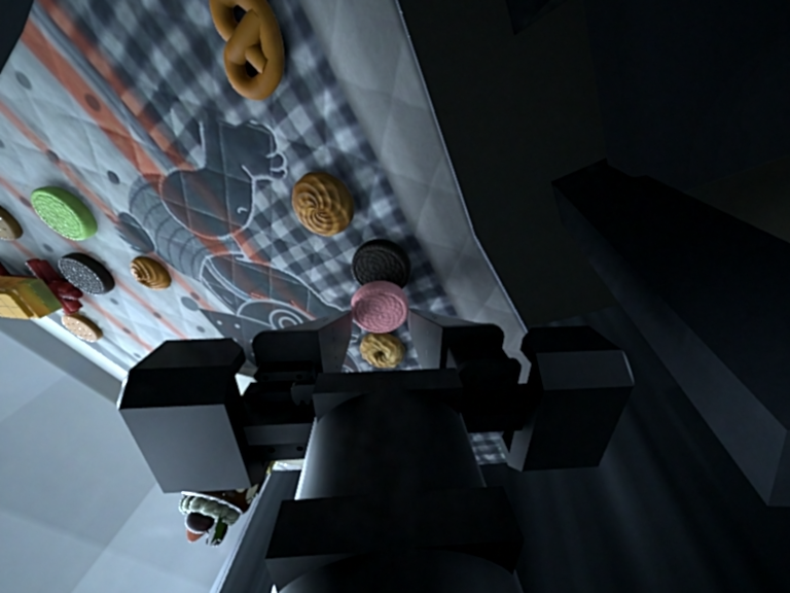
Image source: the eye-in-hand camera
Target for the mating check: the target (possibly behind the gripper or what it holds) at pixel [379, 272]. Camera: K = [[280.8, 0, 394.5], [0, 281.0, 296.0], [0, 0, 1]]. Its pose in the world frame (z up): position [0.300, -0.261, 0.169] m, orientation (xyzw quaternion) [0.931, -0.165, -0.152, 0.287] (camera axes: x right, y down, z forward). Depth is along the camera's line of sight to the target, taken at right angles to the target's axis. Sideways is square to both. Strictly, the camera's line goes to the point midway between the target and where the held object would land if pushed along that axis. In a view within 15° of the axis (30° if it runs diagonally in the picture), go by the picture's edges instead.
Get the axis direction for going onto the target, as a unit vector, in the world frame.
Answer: [0.00, 0.00, -1.00]

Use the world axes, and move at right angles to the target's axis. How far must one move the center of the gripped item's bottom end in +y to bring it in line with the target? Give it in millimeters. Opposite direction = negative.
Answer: 19.7

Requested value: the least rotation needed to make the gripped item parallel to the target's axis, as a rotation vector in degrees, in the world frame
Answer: [-6, -13, 0]

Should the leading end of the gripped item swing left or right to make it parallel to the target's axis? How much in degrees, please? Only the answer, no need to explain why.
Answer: 14° right

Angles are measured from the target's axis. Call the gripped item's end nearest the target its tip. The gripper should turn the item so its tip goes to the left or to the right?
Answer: So the tip goes to the right.
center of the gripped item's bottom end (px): (379, 303)

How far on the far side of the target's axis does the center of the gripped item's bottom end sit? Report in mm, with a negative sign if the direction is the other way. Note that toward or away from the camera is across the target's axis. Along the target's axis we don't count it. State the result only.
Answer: 19.1

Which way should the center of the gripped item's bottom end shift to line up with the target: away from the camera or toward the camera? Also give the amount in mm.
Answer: 19.1 mm toward
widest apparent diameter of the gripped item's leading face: 56 px
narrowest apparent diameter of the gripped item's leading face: 43 px
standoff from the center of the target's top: 7.7 mm
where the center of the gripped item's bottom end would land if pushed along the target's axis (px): (382, 297)

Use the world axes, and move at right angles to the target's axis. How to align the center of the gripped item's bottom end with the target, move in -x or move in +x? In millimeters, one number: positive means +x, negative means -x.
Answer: 7.0
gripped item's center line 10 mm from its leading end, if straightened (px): (376, 312)
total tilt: 14°
